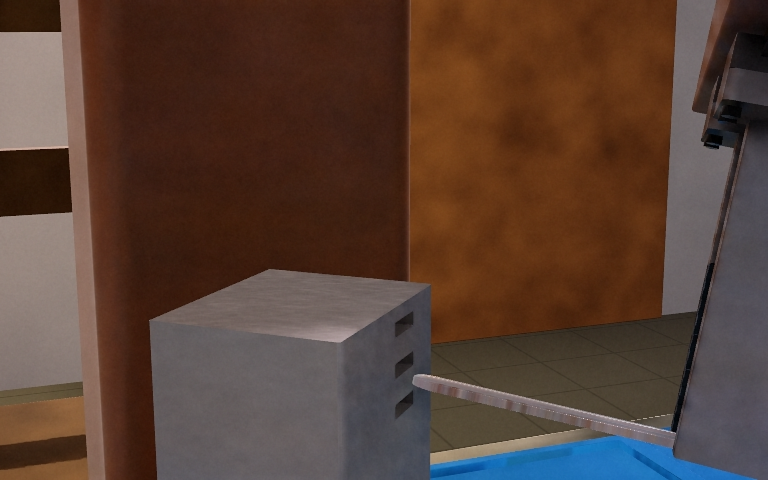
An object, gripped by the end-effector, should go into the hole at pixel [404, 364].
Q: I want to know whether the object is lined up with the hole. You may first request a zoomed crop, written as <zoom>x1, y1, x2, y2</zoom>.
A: <zoom>370, 260, 550, 440</zoom>
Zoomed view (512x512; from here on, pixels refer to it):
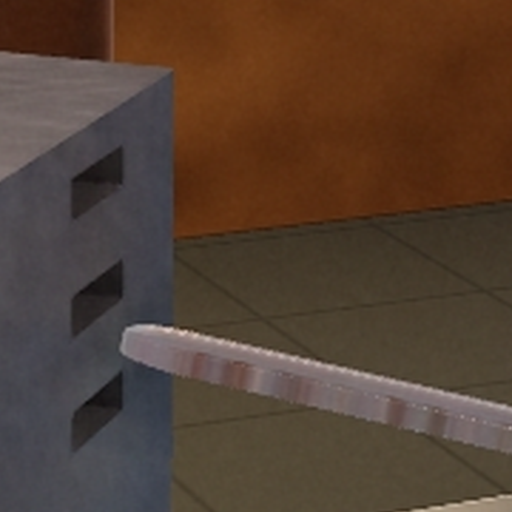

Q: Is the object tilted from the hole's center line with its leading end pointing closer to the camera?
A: Yes

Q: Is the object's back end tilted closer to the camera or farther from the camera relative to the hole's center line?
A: Farther

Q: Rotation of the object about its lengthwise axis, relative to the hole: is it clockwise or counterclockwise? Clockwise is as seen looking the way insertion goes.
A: Clockwise

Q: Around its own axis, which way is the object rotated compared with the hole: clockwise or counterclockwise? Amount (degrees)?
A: Clockwise, 11.4°

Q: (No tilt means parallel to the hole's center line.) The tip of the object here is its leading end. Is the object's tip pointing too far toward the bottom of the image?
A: No

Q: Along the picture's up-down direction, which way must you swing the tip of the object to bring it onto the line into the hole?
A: Downward

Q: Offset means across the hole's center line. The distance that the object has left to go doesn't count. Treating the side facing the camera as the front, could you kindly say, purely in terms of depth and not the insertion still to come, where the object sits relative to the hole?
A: Behind it

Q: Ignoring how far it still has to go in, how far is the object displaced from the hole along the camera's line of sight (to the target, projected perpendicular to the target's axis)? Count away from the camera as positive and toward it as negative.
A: +2.3 mm

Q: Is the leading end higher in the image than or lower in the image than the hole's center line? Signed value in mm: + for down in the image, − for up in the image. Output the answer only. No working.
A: 2.9

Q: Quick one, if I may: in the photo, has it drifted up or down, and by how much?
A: Down, 2.9 mm
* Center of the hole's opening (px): (98, 297)
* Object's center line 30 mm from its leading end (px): (487, 423)
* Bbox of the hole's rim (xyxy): [71, 257, 123, 339]
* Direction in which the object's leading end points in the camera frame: [-0.95, -0.19, 0.23]
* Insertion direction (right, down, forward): [-0.92, -0.07, 0.38]
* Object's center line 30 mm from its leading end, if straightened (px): (484, 384)
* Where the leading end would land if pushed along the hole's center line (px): (103, 335)
